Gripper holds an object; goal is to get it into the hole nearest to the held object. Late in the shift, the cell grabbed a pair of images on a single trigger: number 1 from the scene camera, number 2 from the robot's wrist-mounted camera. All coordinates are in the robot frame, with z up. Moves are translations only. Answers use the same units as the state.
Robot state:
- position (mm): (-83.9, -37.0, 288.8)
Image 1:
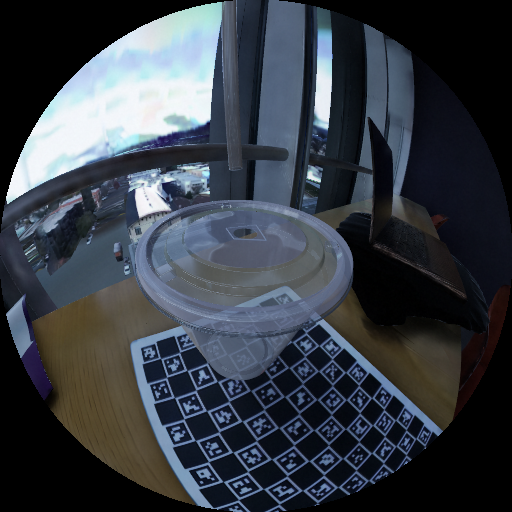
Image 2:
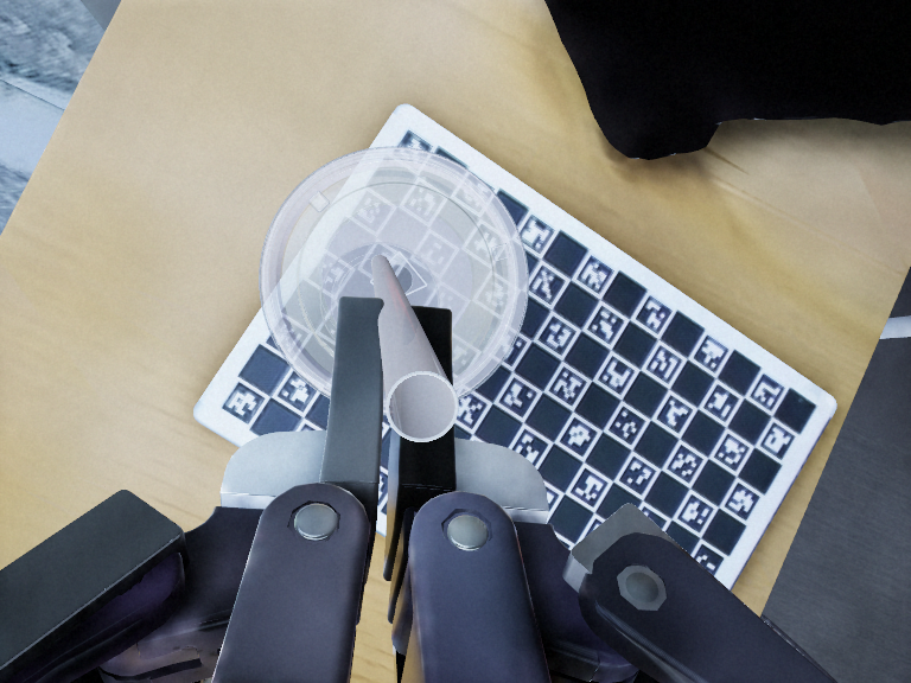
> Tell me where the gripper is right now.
(-83.9, -37.0, 288.8)
